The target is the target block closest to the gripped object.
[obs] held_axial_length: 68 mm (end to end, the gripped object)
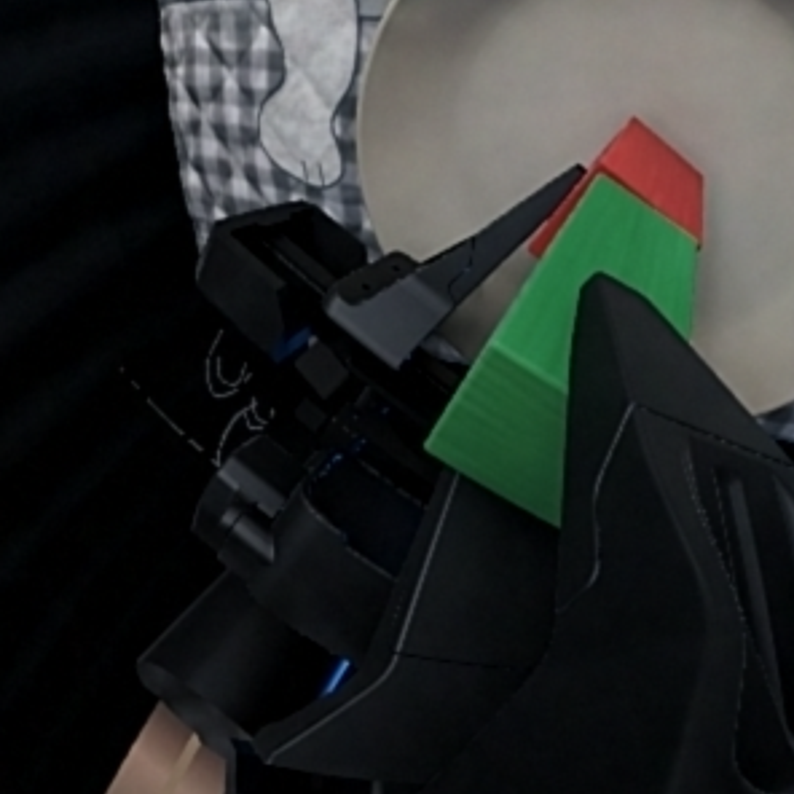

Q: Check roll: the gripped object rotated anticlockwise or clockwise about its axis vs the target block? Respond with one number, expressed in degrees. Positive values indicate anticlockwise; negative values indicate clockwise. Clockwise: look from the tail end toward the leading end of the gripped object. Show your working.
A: Across its leading end, its midline runs from [569, 215] to [664, 279]
Matched to the target block, that would run from [573, 211] to [661, 283]
So it's rolled about 6° anticlockwise
Final answer: 6
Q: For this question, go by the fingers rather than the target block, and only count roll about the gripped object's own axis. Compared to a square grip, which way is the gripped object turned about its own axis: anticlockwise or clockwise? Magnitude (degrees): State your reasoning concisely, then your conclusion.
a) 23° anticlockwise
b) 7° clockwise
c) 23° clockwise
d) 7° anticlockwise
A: Across its leading end, its midline runs from [569, 215] to [664, 279]
Square in the fingers, that would run from [573, 210] to [660, 284]
So it's rolled about 7° anticlockwise
Final answer: d
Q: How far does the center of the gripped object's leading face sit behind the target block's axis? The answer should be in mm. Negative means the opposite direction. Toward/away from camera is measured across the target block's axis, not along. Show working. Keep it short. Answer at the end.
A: Leading end at [618, 247], target block at [611, 248]
Gap along the axis ≈ 1.2 mm
Pushed straight on, it lands at [618, 245]
Its miss has a component of 5.5 px toward the viewer
Scale that way ≈ 3.6 px/mm
Offset = 5.5 / 3.6 = 1.5 mm
Final answer: -1.5
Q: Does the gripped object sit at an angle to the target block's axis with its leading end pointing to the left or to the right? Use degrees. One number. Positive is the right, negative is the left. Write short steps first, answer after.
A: Leading end at [618, 247]
50 mm back along its center line: [568, 377]
If it were straight, that would be at [567, 378]
The difference has a component of 0.6 px to the right
At about 6.08 px/mm, that's 0.6 / 6.08 = 0.1 mm
Its tail end leans asin(0.1 / 50) = 0° that way
Final answer: 0
